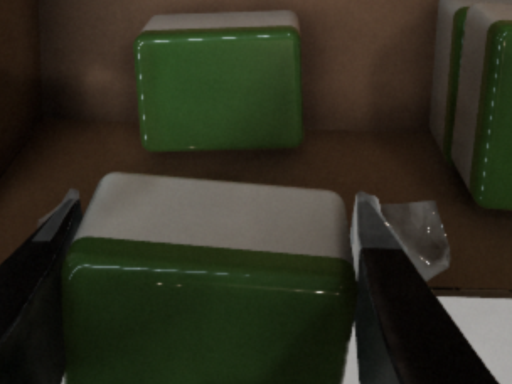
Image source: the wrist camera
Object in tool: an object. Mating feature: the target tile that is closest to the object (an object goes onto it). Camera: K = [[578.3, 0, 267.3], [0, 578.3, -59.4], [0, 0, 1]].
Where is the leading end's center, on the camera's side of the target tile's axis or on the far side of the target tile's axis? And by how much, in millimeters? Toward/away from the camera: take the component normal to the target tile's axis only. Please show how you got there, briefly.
Leading end at [217, 248], target tile at [218, 94]
Gap along the axis ≈ 45.2 mm
Pushed straight on, it lands at [235, 131]
Its miss has a component of 32.5 px away from the camera
Scale that way ≈ 3.56 px/mm
Offset = 32.5 / 3.56 = 9.1 mm
Answer: far side, 9.1 mm

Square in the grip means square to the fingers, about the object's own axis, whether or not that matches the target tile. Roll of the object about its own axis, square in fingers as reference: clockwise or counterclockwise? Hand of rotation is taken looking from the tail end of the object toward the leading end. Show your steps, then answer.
Across its leading end, its midline runs from [102, 239] to [333, 258]
Square in the fingers, that would run from [102, 248] to [334, 249]
So it's rolled about 6° clockwise
Answer: clockwise

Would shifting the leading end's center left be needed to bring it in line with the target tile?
yes

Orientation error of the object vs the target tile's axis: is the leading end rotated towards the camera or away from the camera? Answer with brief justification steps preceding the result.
If it were straight, the object would be seen about 38° from end-on
It's seen about 44° from end-on
Its tail end leans 44 - 38 = 6° away from the camera, so its leading end points towards the camera
Answer: towards

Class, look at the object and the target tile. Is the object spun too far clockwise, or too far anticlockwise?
clockwise

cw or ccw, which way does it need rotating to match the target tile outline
ccw

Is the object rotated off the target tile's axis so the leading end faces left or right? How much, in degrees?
left, 1°
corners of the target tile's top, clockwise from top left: [131, 37], [300, 33], [303, 150], [140, 154]
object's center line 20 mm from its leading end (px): [204, 351]
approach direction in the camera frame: [0.02, -0.16, 0.99]
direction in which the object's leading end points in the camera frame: [0.02, -0.28, 0.96]
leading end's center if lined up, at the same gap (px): [194, 199]
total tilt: 7°
